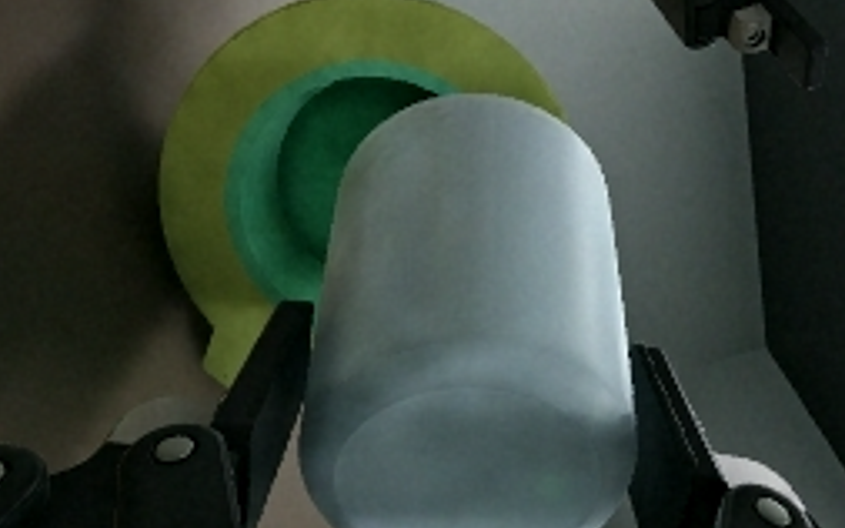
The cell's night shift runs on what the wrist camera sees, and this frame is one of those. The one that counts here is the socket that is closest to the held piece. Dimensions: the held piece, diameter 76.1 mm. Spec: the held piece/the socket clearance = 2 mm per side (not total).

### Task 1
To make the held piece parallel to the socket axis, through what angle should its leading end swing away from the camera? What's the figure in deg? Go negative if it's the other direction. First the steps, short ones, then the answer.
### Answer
If it were straight, the held piece would be seen about 17° from end-on
It's seen about 32° from end-on
Its back end leans 32 - 17 = 15° away from the camera, so its leading end points towards the camera
So: 15
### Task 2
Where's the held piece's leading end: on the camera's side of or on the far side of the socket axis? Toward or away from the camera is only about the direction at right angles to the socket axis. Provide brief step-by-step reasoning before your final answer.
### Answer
Leading end at (473, 219), socket at (374, 209)
Gap along the axis ≈ 15.0 mm
Pushed straight in, it lands at (474, 205)
Its miss has a component of 33.2 px towards the camera
Scale that way ≈ 3.17 px/mm
Offset = 33.2 / 3.17 = 10.5 mm
So: Camera's side
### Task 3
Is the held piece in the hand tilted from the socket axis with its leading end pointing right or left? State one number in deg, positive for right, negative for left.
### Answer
-5
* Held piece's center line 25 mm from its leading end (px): (472, 273)
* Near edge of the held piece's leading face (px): (520, 99)
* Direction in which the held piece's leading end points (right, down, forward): [-0.03, -0.44, 0.90]
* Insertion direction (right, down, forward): [-0.03, -0.20, 0.98]
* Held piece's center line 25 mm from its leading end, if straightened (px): (472, 250)
